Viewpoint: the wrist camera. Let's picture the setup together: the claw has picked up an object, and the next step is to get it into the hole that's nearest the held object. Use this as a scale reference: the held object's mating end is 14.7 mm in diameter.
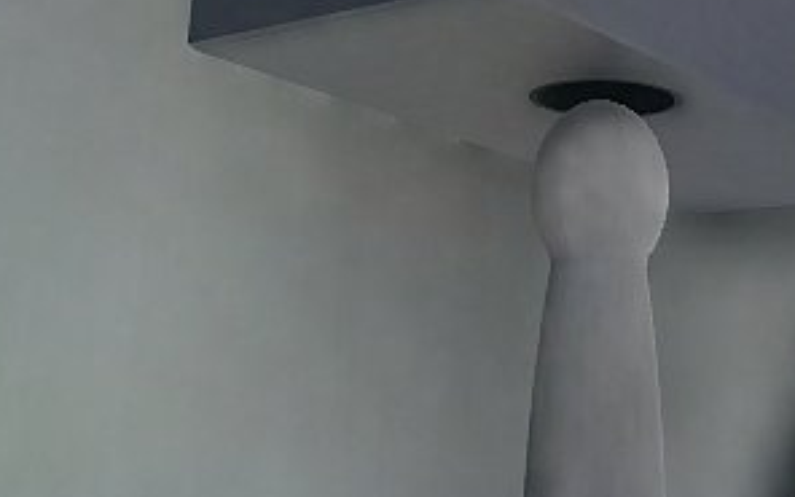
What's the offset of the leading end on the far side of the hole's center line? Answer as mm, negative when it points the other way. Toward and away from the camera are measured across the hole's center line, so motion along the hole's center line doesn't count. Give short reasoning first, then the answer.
Leading end at (600, 101), hole at (605, 99)
Gap along the axis ≈ 2.2 mm
Pushed straight in, it lands at (601, 81)
Its miss has a component of 17.6 px towards the camera
Scale that way ≈ 2.38 px/mm
Offset = 17.6 / 2.38 = 7.4 mm
Final answer: -7.4

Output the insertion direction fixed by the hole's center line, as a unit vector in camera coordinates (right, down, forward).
[0.04, -0.96, 0.28]

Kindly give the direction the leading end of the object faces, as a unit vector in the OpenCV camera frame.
[0.02, -0.96, 0.27]

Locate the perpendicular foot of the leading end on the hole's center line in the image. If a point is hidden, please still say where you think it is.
(605, 118)
